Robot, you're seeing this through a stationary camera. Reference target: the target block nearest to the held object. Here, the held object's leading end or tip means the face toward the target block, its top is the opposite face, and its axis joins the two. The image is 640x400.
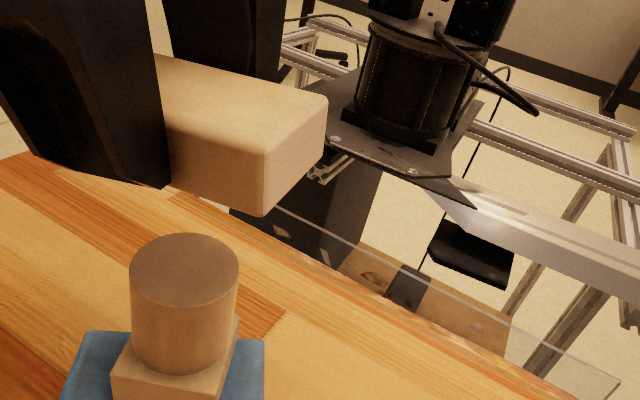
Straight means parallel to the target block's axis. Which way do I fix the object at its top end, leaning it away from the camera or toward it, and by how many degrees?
Toward the camera, 2°
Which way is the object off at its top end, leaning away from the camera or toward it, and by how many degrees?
Away from the camera, 2°
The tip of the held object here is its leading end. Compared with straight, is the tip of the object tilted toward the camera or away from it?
The tip is tilted 2° toward the camera.
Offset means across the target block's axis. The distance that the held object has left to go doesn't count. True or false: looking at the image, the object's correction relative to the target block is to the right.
True
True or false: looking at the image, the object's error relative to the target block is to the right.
False
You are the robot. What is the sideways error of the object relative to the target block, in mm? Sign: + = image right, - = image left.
-4 mm
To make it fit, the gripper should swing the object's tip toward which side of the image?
Left
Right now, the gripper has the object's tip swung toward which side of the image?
Right
